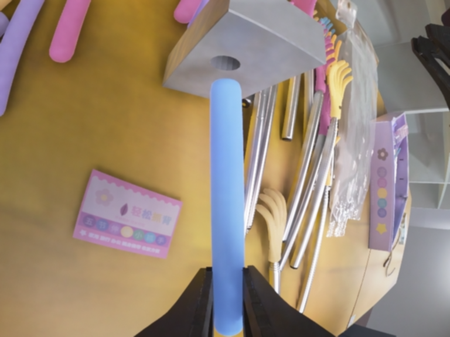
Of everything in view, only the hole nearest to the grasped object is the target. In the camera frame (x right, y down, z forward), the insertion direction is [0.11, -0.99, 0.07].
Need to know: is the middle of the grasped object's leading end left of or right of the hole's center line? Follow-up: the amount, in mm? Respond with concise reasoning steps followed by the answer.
Leading end at (225,83), hole at (225,63)
Gap along the axis ≈ 11.1 mm
Pushed straight in, it lands at (228,61)
Its miss has a component of 2.8 px right
Scale that way ≈ 2.29 px/mm
Offset = 2.8 / 2.29 = 1.2 mm
Answer: Right, 1.2 mm
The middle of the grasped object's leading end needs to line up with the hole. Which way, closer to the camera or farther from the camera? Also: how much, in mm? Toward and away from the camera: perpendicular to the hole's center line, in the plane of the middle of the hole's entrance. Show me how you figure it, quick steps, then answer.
Leading end at (225,83), hole at (225,63)
Gap along the axis ≈ 11.1 mm
Pushed straight in, it lands at (228,61)
Its miss has a component of 2.6 px closer to the camera
Scale that way ≈ 1.11 px/mm
Offset = 2.6 / 1.11 = 2.3 mm
Answer: Farther, 2.3 mm
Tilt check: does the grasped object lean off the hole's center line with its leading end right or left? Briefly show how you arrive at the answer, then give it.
Leading end at (225,83)
50 mm back along its center line: (227,206)
If it were straight, that would be at (211,205)
The difference has a component of 15.8 px right
At about 2.59 px/mm, that's 15.8 / 2.59 = 6.1 mm
Its tail end leans asin(6.1 / 50) = 7° that way, so its leading end points left
Answer: Left
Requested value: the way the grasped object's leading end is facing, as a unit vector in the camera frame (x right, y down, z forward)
[-0.01, -1.00, 0.07]
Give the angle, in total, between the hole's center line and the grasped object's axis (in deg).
7 degrees
